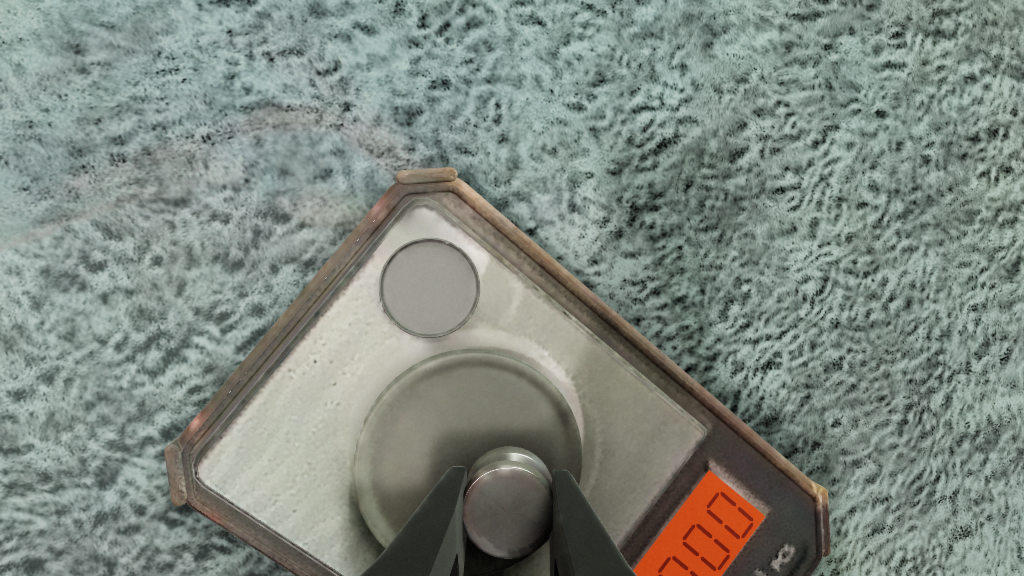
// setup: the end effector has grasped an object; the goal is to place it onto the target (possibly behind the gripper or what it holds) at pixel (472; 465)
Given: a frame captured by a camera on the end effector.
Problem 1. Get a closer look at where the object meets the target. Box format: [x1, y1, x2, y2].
[300, 86, 790, 576]
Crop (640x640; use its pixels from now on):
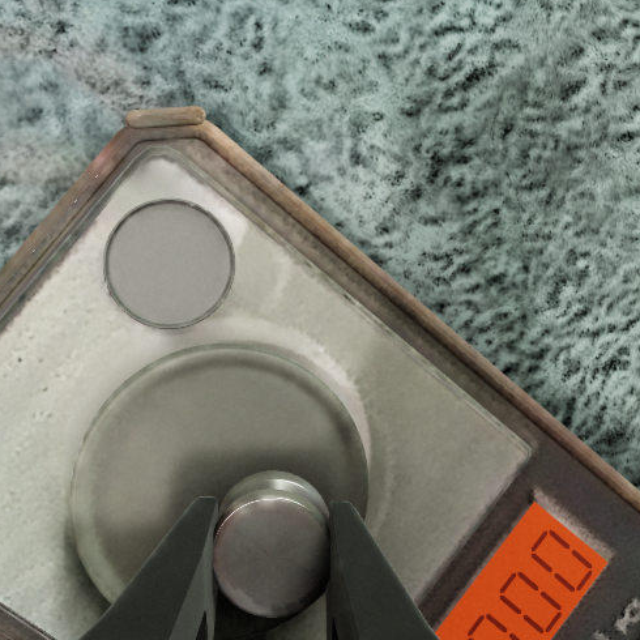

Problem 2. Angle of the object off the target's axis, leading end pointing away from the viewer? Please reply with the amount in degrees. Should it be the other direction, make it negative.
5.1

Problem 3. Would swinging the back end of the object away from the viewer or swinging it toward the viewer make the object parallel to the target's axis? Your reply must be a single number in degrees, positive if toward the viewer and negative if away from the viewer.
-5.1

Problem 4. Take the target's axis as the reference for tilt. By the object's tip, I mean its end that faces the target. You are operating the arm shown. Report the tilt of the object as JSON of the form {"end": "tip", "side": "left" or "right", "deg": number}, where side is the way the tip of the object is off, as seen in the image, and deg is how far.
{"end": "tip", "side": "right", "deg": 11.0}

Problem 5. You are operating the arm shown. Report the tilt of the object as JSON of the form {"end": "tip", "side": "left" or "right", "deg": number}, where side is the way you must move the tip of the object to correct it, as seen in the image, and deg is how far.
{"end": "tip", "side": "left", "deg": 11.0}

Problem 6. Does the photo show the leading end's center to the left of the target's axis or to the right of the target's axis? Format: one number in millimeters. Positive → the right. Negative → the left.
5

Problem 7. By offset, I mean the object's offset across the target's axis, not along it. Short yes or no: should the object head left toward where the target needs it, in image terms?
Yes

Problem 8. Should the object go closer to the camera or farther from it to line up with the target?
Closer

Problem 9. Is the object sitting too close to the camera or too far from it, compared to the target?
Too far
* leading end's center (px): (273, 525)
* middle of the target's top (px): (224, 495)
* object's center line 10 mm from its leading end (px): (271, 555)
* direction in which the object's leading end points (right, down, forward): [0.02, -0.05, 1.00]
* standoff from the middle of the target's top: 4 mm
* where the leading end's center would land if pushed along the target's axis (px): (269, 515)
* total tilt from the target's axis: 12.1°
